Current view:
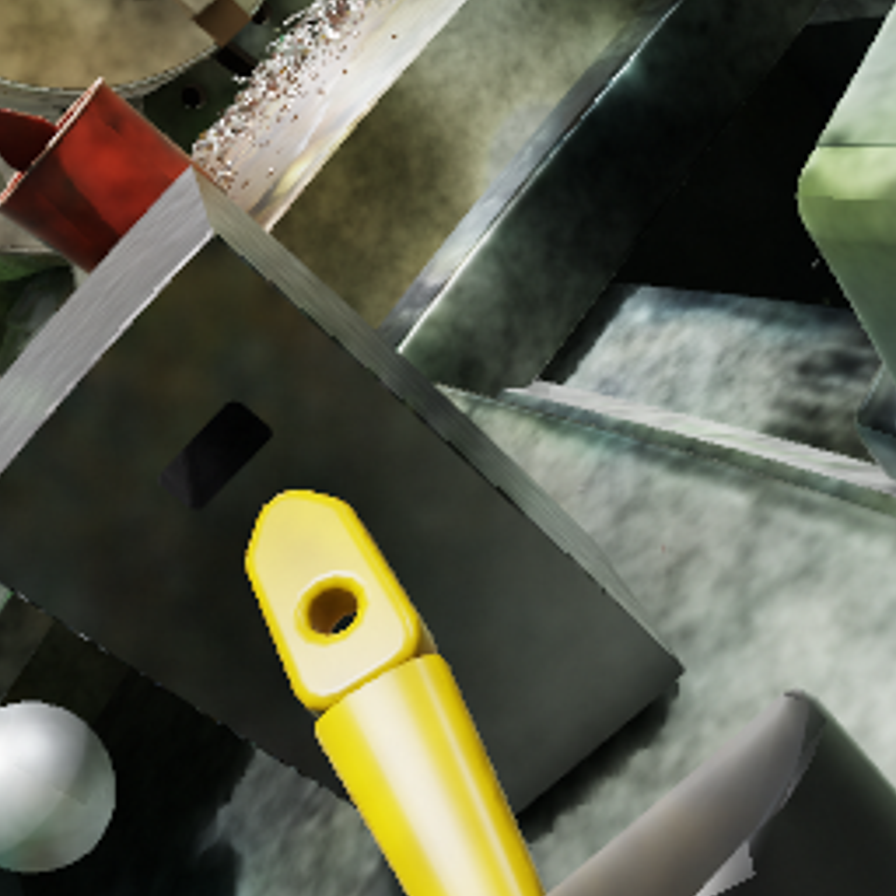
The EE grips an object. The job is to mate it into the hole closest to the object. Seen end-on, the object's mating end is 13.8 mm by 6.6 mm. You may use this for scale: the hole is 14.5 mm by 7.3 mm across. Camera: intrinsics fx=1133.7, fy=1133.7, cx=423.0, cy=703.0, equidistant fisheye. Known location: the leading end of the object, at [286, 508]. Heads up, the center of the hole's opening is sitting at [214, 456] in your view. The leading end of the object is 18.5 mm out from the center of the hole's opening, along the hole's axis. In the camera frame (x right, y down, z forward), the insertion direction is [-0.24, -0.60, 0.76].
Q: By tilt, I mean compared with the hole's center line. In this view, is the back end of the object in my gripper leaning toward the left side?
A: No
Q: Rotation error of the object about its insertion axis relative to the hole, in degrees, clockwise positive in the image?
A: +16
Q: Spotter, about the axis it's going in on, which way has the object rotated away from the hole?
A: Clockwise
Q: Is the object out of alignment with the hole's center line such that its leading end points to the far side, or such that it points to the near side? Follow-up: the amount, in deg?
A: Near side, 17°
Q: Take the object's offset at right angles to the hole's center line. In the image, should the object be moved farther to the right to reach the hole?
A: No
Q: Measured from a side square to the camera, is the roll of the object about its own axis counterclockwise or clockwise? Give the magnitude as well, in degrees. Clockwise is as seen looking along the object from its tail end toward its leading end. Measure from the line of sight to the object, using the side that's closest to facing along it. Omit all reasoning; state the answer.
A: Counterclockwise, 8°
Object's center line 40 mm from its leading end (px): [437, 810]
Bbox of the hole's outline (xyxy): [153, 396, 277, 513]
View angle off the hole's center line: 25°
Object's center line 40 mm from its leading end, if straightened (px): [358, 743]
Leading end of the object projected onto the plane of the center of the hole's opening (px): [265, 438]
